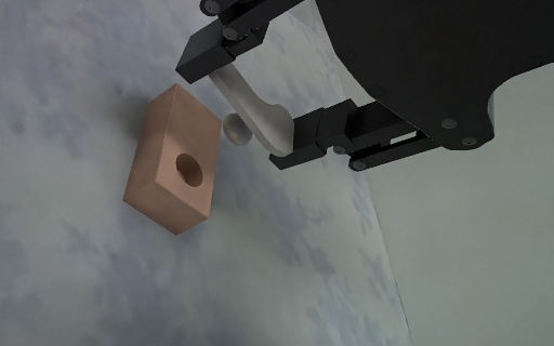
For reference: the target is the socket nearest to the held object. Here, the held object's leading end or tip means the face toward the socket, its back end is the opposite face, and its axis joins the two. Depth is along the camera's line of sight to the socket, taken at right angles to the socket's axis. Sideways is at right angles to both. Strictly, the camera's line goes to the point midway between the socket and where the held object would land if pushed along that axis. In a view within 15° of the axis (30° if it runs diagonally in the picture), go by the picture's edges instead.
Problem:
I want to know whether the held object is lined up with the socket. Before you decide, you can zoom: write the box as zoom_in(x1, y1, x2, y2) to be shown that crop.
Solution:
zoom_in(120, 70, 290, 240)
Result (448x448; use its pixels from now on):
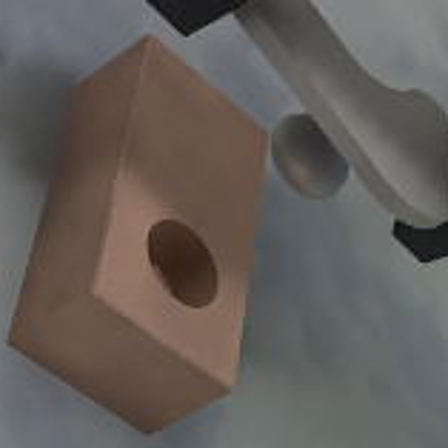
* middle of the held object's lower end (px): (289, 168)
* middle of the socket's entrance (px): (183, 263)
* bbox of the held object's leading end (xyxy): [262, 133, 315, 204]
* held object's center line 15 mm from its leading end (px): (373, 118)
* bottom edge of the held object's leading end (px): (309, 202)
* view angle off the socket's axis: 54 degrees
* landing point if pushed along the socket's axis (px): (173, 239)

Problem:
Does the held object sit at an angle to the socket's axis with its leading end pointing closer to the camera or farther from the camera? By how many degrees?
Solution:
0 degrees

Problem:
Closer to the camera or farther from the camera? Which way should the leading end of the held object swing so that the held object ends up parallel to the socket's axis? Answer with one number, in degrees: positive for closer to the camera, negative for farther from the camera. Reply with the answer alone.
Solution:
0
